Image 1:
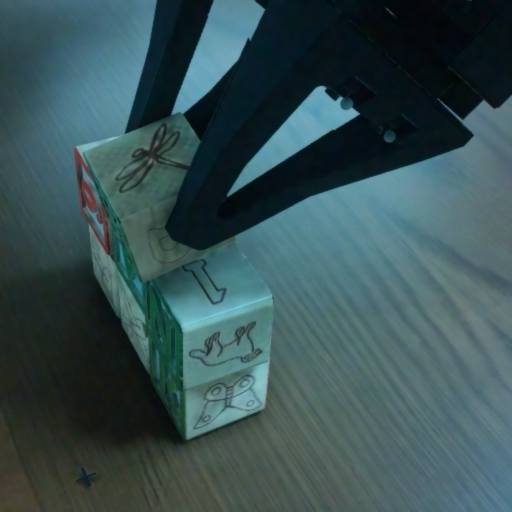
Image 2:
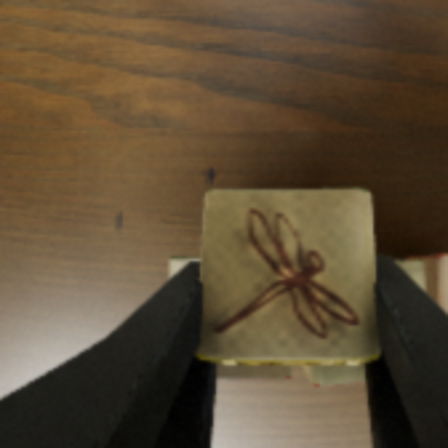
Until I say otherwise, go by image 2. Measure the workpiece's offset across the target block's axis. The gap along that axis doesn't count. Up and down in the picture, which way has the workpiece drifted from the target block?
Up
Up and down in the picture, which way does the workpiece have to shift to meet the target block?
Down
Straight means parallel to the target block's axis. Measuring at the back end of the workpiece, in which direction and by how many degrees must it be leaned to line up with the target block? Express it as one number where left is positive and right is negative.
-5°
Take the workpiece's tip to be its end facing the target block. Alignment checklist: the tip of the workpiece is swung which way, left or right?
right
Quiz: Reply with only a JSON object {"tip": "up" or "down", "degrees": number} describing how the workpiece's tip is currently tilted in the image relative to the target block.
{"tip": "down", "degrees": 13}
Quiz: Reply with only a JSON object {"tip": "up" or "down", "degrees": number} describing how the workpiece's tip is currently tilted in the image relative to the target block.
{"tip": "down", "degrees": 13}
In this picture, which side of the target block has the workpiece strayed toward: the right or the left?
It has strayed toward the right.
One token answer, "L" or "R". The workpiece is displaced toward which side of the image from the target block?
R
